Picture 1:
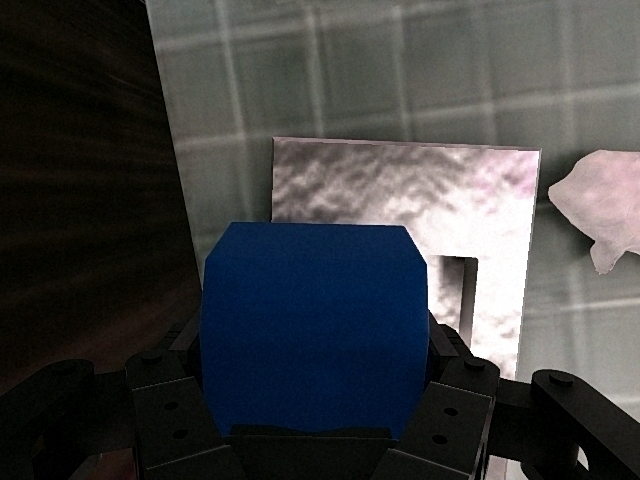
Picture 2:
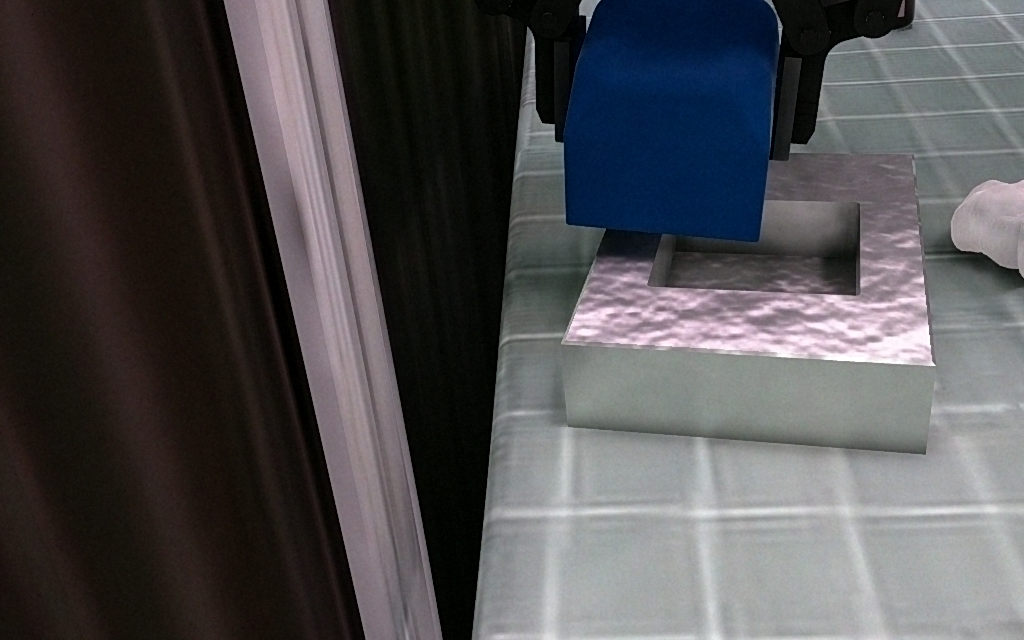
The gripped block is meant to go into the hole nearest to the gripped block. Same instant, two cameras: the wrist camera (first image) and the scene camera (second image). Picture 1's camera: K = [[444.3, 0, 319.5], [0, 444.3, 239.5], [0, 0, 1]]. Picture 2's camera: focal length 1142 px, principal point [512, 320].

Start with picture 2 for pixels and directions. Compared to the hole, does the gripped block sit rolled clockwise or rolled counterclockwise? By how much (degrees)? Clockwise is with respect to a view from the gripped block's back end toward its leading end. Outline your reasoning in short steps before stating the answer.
Across its leading end, its midline runs from [581, 168] to [764, 183]
Matched to the hole, that would run from [581, 167] to [764, 184]
So it's rolled about 1° counterclockwise
So: counterclockwise, 1 degree
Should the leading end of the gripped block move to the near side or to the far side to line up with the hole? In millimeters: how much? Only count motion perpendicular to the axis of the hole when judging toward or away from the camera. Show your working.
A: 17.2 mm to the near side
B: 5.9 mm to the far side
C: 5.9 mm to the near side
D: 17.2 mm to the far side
Picture 2: leading end at [671, 176], hole at [758, 242]
Picture 1: leading end at [316, 303], hole at [391, 330]
Let g be the gap along the axis, d the offset away from picture 2's camera, and s the offset to the right in picture 2
s ≈ -29.2 mm
In picture 2 it looks 22.8 mm out along the axis: 0.89 g + 0.46 d + 0.02 s = 22.8
In picture 1 it looks -15.4 mm out along the axis: 0.32 g - 0.93 d + 0.17 s = -15.4
Solving: g = 17.4 mm, d = 17.2 mm
So: A
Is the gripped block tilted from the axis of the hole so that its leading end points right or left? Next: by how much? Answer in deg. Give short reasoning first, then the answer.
Leading end at [671, 176]
50 mm back along its center line: [678, 48]
If it were straight, that would be at [668, 34]
The difference has a component of 10.4 px right
At about 3.15 px/mm, that's 10.4 / 3.15 = 3.3 mm
Its back end leans asin(3.3 / 50) = 4° that way, so its leading end points left
So: left, 4 degrees
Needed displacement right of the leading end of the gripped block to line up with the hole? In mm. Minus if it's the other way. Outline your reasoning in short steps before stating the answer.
Leading end at [671, 176], hole at [758, 242]
Gap along the axis ≈ 17.4 mm
Pushed straight in, it lands at [672, 221]
Its miss has a component of 85.5 px left
Scale that way ≈ 2.93 px/mm
Offset = 85.5 / 2.93 = 29.2 mm
So: 29.2
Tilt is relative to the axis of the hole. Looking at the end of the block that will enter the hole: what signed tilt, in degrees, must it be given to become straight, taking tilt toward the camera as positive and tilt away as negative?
12°
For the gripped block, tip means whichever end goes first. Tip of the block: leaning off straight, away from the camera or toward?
Away
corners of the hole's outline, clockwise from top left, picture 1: [316, 247], [479, 257], [464, 411], [309, 397]
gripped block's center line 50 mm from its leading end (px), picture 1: [313, 386]
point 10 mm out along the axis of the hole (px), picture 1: [393, 338]
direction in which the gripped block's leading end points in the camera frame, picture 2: [0.06, 0.72, 0.69]
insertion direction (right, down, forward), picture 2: [0.09, 0.85, 0.51]
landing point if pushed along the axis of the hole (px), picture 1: [320, 292]
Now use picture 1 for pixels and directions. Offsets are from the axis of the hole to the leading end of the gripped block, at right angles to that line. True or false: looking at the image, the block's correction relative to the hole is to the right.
True
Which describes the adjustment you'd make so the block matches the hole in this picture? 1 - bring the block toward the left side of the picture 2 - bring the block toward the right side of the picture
2
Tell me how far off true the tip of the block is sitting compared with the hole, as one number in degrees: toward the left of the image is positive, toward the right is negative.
5°
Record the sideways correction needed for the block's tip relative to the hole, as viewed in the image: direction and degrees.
Right, 5°
